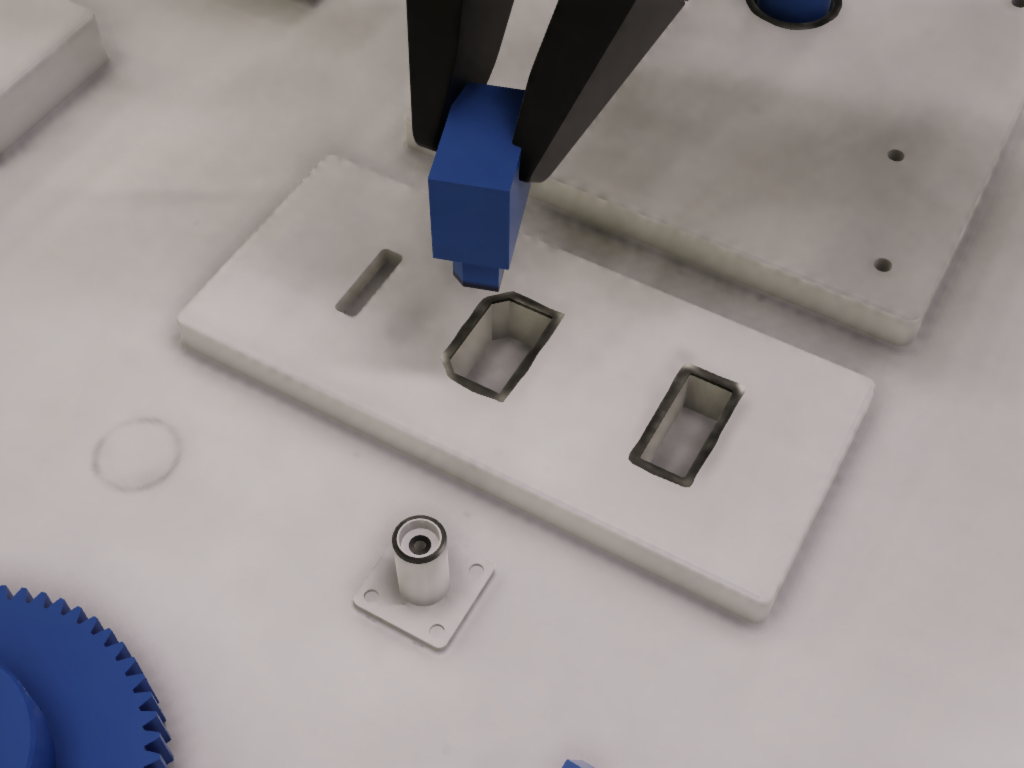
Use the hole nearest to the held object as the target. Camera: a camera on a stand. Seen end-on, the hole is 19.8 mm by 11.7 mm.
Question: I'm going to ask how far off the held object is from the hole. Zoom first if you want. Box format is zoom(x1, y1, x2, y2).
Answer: zoom(230, 10, 660, 440)
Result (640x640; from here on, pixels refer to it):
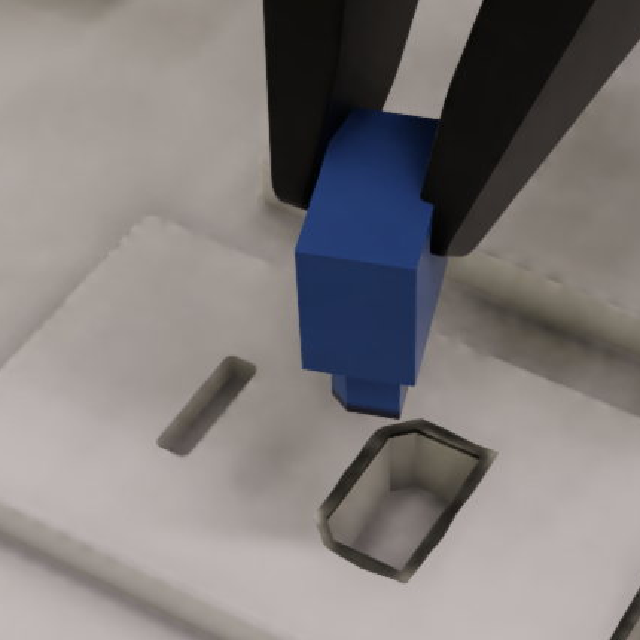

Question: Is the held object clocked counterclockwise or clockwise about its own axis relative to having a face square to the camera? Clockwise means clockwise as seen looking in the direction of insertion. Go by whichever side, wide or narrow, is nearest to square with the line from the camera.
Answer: Clockwise

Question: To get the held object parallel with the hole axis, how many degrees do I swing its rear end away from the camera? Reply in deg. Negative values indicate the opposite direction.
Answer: 1.6

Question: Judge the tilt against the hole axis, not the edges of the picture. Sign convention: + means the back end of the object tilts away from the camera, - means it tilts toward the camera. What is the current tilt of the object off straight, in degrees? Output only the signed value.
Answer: -1.6

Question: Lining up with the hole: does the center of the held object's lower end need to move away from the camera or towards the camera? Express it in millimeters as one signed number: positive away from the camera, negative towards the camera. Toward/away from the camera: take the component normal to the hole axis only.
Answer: -1.1

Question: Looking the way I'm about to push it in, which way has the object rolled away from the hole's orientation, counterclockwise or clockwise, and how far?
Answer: Counterclockwise, 18.2°.

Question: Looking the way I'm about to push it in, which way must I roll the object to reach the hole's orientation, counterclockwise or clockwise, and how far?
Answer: Clockwise, 18.2°.

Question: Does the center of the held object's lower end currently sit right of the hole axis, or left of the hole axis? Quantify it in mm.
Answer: 2.1 mm left

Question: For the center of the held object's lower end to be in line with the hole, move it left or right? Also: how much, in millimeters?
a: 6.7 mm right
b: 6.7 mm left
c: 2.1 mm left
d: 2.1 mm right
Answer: d

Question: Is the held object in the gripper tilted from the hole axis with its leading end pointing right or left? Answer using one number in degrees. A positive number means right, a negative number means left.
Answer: -0.3

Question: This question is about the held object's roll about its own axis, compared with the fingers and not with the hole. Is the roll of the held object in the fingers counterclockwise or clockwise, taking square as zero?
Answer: Counterclockwise
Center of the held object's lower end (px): (379, 356)
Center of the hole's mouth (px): (400, 493)
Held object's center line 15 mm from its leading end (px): (378, 262)
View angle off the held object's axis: 40.7 degrees
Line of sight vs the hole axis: 38.1 degrees
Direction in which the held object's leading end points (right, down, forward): [-0.01, 0.57, 0.82]
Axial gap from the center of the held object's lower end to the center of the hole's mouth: 23.2 mm
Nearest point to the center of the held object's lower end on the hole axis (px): (399, 363)
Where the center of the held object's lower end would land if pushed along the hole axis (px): (382, 487)
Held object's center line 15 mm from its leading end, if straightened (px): (377, 259)
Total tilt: 1.6 degrees
